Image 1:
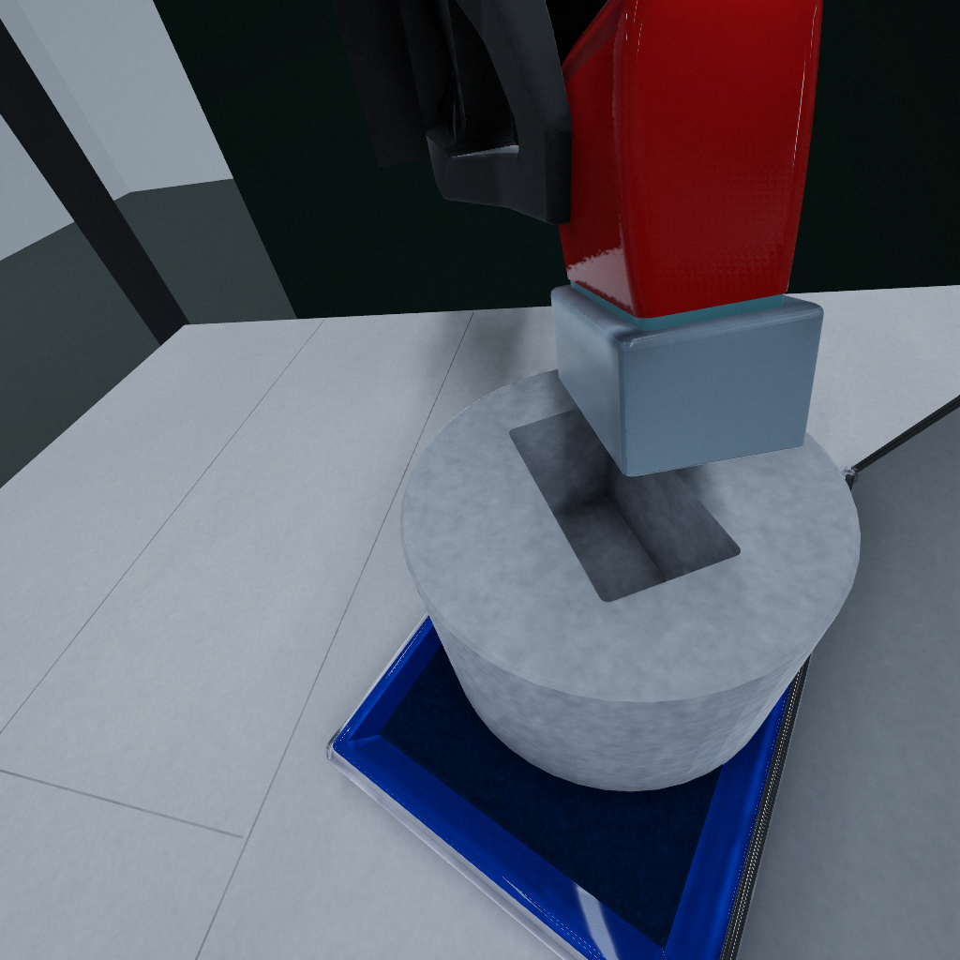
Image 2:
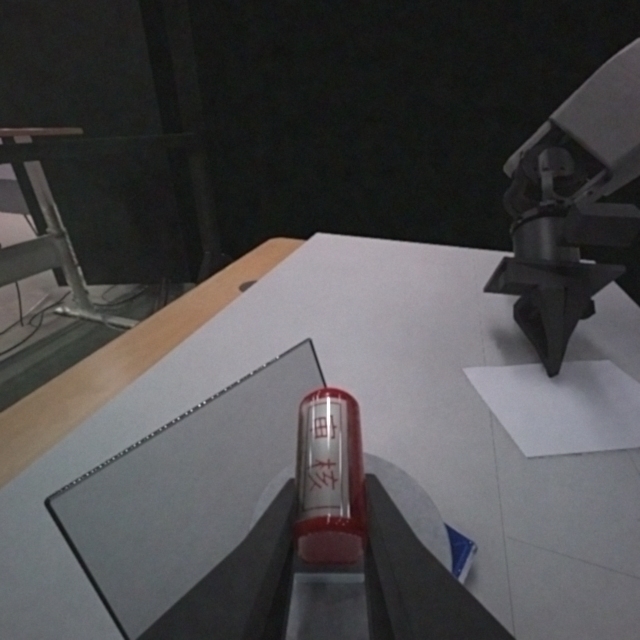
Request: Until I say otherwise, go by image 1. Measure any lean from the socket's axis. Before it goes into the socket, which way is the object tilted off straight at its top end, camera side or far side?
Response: Far side
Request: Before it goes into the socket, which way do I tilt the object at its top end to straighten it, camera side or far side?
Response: Camera side
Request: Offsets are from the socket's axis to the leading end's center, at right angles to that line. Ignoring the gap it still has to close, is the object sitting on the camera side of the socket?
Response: No
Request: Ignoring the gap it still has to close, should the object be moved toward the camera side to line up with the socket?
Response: Yes
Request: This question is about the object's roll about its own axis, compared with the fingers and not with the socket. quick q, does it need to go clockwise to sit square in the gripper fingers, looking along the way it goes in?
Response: yes
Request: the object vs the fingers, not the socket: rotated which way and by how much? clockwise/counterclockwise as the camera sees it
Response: counterclockwise, 2.6°
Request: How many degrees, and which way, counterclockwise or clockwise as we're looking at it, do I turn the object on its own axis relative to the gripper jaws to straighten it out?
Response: 2.6 degrees clockwise
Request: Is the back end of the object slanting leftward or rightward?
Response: It slants leftward.
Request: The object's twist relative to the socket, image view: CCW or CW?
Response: CW
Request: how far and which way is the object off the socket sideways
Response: 6.9 mm right
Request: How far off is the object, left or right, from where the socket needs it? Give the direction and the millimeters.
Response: 6.9 mm right
